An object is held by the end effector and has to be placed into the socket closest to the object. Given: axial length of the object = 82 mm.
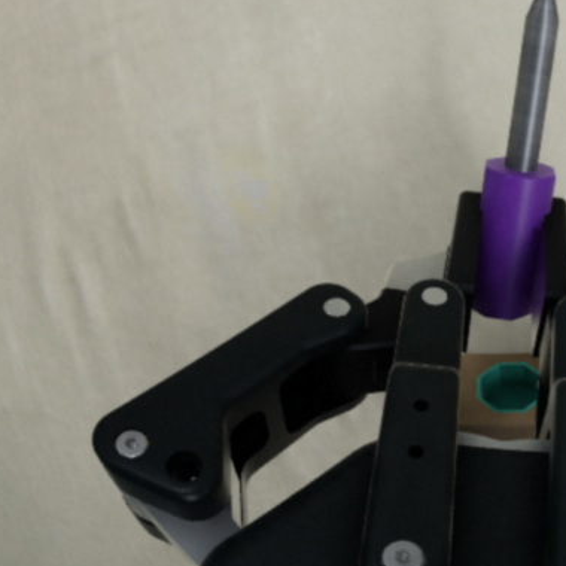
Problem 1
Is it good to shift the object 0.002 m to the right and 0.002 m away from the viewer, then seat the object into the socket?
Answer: No. Tilt the object's back end 11° to the left and 14° toward the viewer, pivoting on its leading end. Then make that move, and slide it straight in.
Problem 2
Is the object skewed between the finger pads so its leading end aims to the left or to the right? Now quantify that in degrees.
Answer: left, 1°
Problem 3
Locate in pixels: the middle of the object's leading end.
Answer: (499, 303)
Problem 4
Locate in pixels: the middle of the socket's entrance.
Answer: (510, 386)
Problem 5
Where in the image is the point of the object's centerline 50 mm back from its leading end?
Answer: (528, 118)
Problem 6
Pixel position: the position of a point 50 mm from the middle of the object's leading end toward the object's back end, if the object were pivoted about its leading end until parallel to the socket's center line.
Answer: (489, 134)
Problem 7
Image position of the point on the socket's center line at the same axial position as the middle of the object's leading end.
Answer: (506, 297)
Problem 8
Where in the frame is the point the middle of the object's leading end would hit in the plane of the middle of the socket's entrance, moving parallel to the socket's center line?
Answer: (504, 393)
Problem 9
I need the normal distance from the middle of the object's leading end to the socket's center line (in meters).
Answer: 0.003 m
